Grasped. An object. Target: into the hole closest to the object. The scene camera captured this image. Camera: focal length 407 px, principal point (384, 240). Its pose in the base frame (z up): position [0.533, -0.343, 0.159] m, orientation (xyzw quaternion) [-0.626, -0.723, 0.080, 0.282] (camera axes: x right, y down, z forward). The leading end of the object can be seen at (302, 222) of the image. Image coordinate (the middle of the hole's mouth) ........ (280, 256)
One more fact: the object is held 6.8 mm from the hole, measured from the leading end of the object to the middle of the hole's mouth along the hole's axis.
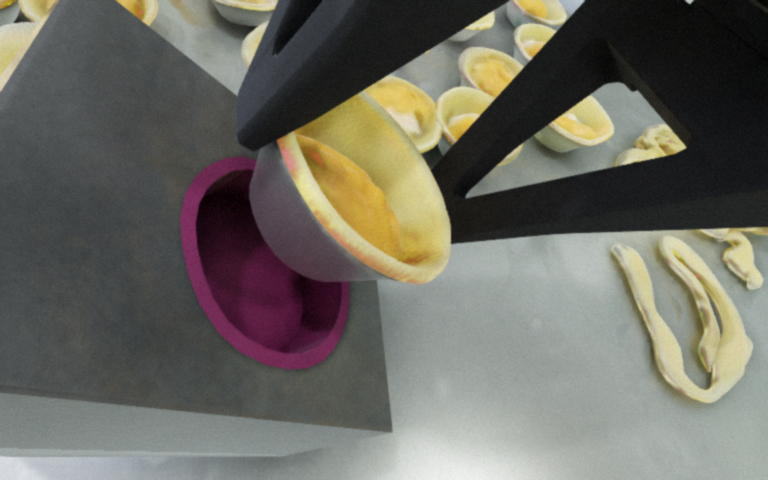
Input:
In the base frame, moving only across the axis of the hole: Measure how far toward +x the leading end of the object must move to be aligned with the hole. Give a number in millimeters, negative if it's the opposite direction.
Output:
6
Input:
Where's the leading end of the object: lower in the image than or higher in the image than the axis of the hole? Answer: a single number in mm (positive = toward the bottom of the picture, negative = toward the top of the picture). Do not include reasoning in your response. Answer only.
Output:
-5
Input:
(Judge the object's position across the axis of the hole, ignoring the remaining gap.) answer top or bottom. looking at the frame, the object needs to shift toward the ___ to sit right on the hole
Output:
bottom
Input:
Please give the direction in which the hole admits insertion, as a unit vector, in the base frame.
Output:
[0.16, -0.59, -0.79]
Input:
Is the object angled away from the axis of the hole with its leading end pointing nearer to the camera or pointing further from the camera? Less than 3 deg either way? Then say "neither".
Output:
neither
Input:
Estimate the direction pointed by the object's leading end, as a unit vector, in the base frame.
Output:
[0.22, -0.50, -0.84]
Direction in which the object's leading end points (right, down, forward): [-0.75, 0.48, 0.46]
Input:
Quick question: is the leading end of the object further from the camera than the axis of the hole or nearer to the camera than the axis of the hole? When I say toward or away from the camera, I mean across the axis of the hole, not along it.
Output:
Further
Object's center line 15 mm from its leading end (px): (347, 188)
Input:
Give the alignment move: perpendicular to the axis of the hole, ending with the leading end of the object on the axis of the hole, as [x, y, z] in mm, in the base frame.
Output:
[6.5, 0.7, 0.7]
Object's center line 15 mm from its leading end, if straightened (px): (352, 195)
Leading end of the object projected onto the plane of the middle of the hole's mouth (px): (282, 234)
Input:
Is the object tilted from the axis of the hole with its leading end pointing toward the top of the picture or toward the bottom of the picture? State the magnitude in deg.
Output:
7 deg down
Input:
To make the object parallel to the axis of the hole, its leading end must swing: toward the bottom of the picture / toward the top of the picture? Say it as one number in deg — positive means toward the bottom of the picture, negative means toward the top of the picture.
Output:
-7
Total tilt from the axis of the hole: 7 deg
